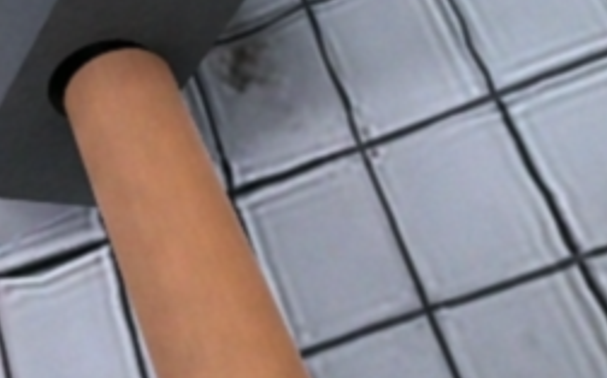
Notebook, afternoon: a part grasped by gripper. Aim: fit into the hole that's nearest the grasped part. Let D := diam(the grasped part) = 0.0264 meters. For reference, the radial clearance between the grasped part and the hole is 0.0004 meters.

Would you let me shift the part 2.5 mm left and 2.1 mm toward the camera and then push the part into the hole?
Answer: Yes. It's already straight, so go ahead.

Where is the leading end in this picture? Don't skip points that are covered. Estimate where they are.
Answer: [117, 88]

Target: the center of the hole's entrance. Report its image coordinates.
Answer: [104, 82]

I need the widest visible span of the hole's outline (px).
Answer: 115 px

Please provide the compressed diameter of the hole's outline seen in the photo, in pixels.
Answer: 77 px

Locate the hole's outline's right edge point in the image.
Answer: [158, 63]

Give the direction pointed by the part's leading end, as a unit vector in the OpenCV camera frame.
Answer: [-0.32, -0.72, 0.61]

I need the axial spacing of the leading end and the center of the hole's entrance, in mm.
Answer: 1.3 mm

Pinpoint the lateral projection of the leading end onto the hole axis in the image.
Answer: [105, 86]

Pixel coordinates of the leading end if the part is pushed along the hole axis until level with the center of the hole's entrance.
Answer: [116, 84]
